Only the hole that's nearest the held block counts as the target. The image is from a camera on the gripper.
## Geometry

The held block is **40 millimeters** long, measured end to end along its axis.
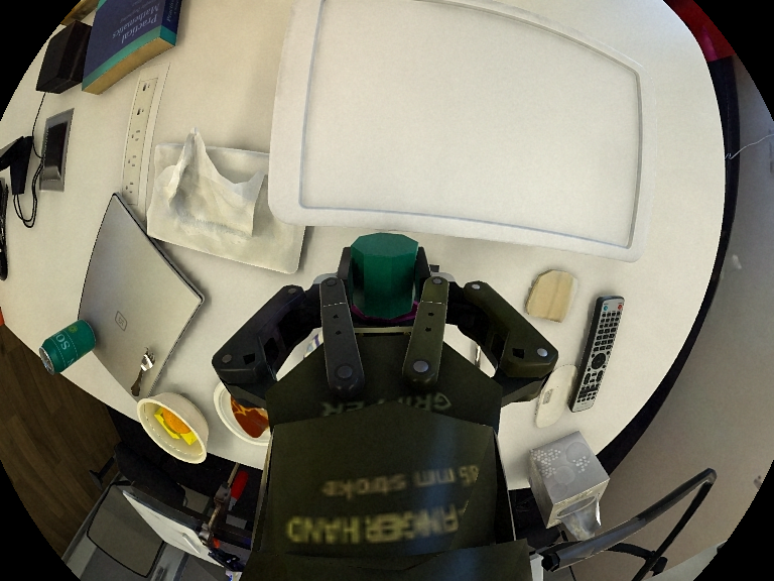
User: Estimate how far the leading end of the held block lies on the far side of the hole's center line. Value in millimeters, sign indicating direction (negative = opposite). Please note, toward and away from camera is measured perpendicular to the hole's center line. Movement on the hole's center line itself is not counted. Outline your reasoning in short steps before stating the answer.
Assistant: Leading end at (384, 301), hole at (386, 307)
Gap along the axis ≈ 7.8 mm
Pushed straight in, it lands at (383, 312)
Its miss has a component of 5.5 px towards the camera
Scale that way ≈ 0.58 px/mm
Offset = 5.5 / 0.58 = 9.5 mm
So: -9.5
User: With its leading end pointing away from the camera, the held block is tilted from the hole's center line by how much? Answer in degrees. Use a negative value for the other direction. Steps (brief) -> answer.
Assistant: If it were straight, the held block would be seen about 69° from end-on
It's seen about 57° from end-on
Its rear end leans 69 - 57 = 12° towards the camera, so its leading end points away from the camera
So: 12
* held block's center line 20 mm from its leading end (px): (384, 273)
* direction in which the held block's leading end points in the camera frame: [-0.02, 0.86, 0.51]
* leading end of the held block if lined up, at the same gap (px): (387, 296)
